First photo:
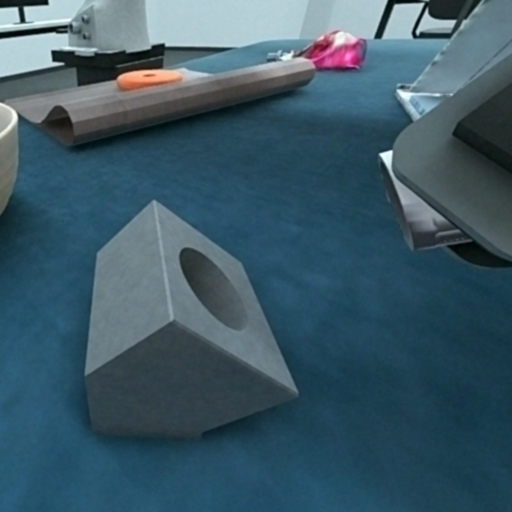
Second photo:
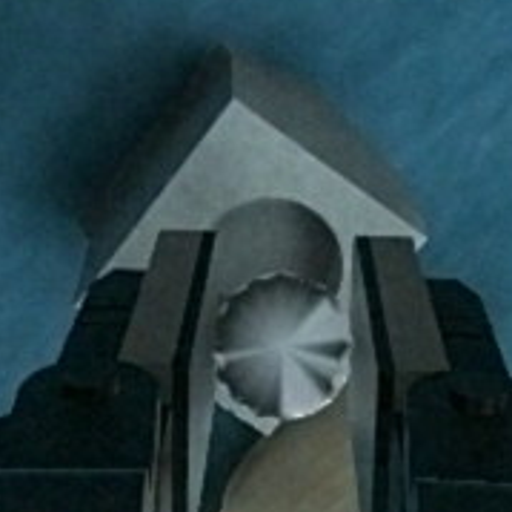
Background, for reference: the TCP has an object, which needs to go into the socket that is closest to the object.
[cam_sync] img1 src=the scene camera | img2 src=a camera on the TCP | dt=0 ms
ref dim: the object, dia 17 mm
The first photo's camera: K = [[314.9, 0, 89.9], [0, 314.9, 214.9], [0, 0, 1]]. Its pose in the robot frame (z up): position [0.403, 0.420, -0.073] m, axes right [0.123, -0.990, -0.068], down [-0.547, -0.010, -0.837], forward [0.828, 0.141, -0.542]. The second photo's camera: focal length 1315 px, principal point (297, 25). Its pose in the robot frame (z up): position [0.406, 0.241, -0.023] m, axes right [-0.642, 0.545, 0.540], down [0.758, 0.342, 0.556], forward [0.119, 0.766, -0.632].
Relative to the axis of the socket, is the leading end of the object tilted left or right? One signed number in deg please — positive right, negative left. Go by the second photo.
1
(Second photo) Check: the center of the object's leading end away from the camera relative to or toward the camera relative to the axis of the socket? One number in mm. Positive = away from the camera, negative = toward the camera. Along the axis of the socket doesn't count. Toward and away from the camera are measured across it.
-4.6
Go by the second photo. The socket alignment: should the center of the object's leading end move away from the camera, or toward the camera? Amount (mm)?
Away, 4.6 mm
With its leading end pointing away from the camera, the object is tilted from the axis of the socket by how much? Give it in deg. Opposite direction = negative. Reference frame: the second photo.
25
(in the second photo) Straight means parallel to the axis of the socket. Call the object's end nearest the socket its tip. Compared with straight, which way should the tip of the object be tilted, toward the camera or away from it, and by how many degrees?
Toward the camera, 25°
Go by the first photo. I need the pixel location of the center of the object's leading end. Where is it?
(394, 201)
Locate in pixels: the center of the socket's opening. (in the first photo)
(213, 285)
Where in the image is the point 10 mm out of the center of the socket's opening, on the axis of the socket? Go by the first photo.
(249, 262)
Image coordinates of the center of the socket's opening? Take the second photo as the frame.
(269, 268)
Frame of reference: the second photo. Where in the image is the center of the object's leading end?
(283, 344)
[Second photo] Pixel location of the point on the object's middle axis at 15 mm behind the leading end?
(282, 346)
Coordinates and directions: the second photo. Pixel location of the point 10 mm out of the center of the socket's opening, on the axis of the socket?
(271, 295)
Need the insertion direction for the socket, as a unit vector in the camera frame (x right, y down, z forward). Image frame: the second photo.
[-0.05, -0.20, 0.98]
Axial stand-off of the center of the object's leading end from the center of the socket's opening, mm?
36.0 mm
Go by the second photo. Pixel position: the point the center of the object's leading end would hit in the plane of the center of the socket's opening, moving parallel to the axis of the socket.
(272, 238)
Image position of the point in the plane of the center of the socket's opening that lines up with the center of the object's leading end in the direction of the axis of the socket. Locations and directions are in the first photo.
(224, 303)
